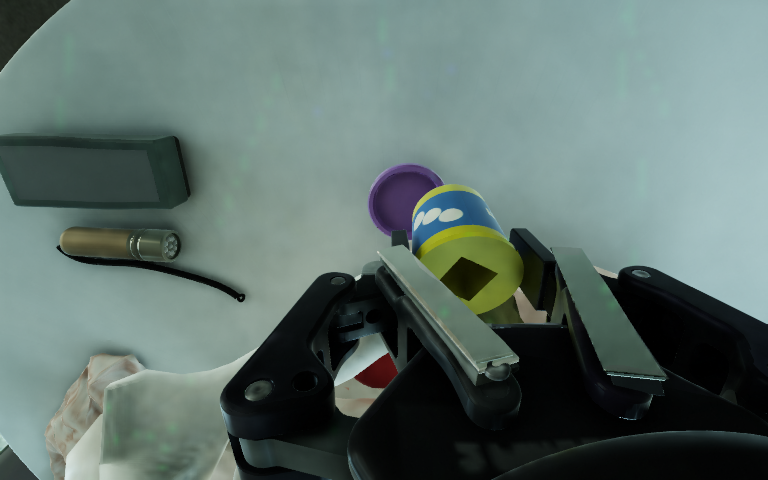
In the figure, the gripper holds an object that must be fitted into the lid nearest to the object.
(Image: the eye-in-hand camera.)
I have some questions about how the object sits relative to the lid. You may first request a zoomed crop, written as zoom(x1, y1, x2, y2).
zoom(350, 90, 610, 350)
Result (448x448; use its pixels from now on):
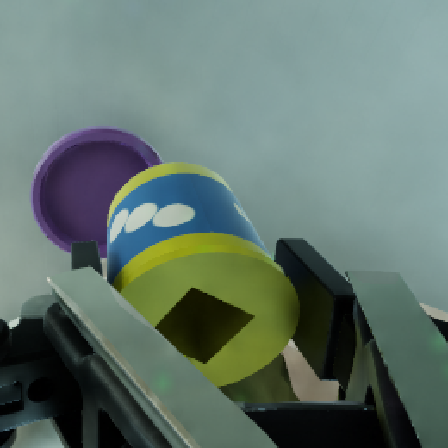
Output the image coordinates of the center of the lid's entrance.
(99, 198)
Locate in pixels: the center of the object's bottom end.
(169, 214)
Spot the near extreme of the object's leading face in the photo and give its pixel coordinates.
(166, 159)
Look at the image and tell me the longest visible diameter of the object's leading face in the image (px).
128 px
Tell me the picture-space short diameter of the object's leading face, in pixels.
100 px
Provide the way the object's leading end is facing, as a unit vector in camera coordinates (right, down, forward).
[-0.01, -0.62, 0.78]
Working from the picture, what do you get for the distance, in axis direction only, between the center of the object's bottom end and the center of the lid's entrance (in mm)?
38 mm
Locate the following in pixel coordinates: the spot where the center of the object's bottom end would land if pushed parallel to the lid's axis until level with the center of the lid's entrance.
(159, 175)
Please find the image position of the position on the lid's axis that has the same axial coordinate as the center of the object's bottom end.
(99, 240)
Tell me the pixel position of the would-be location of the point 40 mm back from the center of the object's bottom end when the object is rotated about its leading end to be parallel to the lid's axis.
(185, 276)
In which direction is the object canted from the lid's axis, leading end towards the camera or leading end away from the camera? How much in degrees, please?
towards, 13°
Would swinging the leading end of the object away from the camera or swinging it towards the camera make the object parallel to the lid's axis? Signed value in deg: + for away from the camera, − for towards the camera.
13
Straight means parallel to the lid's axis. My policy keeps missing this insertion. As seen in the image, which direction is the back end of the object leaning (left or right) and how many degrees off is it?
Right, 2 degrees
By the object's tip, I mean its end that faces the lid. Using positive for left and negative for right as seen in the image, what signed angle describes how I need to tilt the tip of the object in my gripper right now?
-2°
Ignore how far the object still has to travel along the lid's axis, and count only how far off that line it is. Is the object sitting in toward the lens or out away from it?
in
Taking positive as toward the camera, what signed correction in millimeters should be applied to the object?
-6 mm
